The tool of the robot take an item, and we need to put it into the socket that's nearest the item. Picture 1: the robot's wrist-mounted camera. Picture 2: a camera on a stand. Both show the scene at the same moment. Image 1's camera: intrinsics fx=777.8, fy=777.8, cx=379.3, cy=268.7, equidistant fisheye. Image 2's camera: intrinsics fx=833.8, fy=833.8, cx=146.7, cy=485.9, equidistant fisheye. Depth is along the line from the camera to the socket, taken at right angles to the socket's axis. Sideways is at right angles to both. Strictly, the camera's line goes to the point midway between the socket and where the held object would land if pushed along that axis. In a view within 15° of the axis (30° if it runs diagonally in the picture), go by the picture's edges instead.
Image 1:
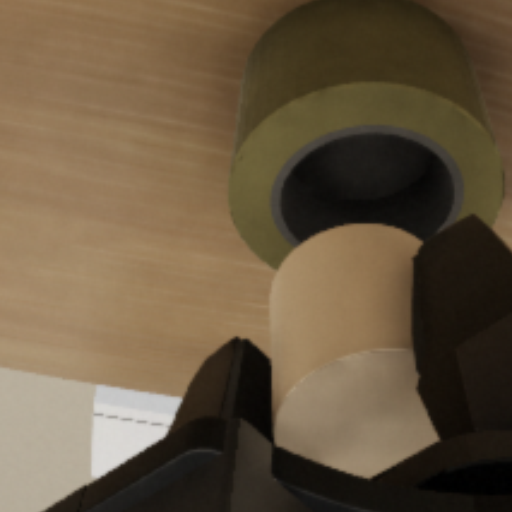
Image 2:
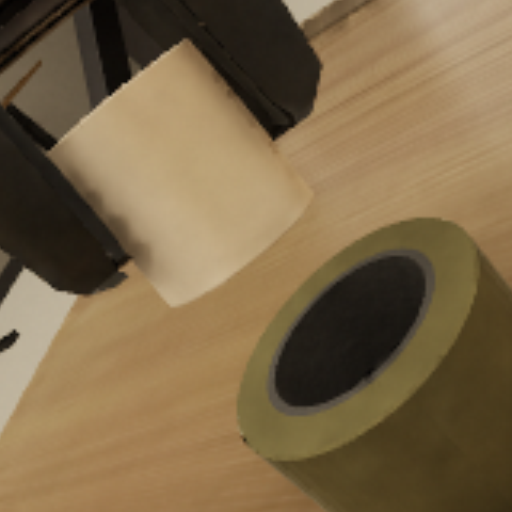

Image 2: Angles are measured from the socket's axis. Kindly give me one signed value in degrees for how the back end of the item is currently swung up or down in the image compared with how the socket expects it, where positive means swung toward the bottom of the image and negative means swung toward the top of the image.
-8°
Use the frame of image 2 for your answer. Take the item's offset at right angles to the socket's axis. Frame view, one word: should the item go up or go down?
up
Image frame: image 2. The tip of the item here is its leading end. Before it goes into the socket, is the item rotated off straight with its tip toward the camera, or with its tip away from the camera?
It's rotated with its tip toward the camera.
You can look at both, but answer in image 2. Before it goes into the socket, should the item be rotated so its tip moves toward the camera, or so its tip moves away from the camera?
It should be rotated so its tip moves away from the camera.
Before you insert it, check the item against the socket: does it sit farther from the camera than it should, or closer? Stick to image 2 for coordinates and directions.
Farther
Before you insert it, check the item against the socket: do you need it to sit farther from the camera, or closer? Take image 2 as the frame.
Closer
